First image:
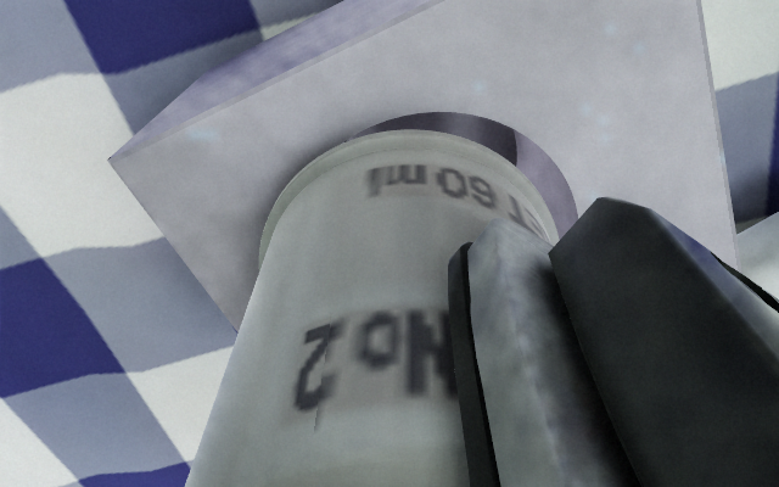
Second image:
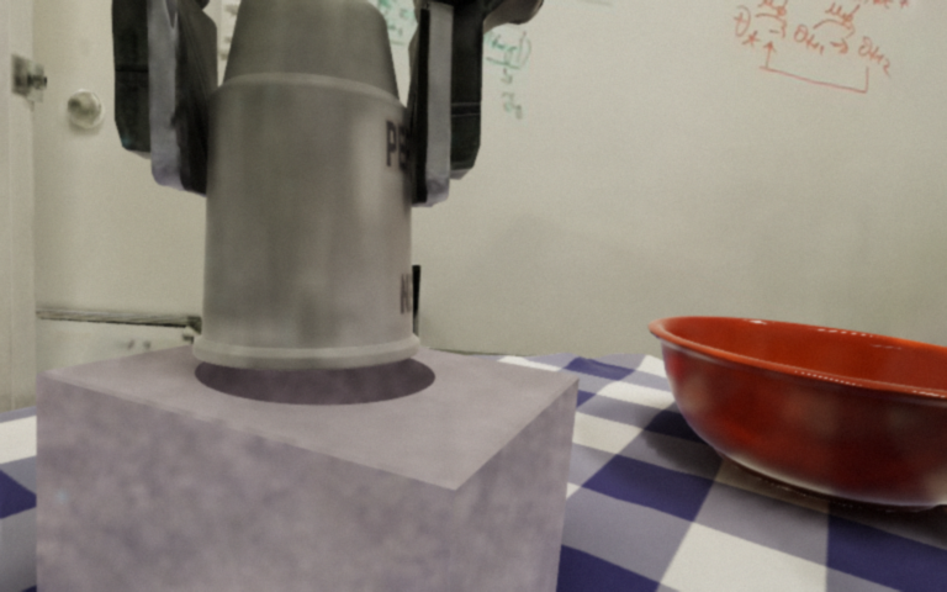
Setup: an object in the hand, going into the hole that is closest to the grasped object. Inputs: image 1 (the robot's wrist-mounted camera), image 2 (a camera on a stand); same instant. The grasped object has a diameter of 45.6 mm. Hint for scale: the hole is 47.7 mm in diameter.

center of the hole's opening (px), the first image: x=432, y=258
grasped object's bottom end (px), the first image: x=408, y=270
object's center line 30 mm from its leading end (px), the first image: x=411, y=420
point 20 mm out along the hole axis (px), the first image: x=450, y=337
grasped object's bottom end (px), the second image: x=311, y=349
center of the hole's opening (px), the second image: x=321, y=369
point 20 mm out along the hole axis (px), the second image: x=326, y=274
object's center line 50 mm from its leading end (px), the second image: x=314, y=110
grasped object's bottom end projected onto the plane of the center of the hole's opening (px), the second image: x=311, y=365
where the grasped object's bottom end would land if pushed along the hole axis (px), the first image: x=407, y=259
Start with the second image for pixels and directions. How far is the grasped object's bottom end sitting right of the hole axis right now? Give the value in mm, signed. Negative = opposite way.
-2.1
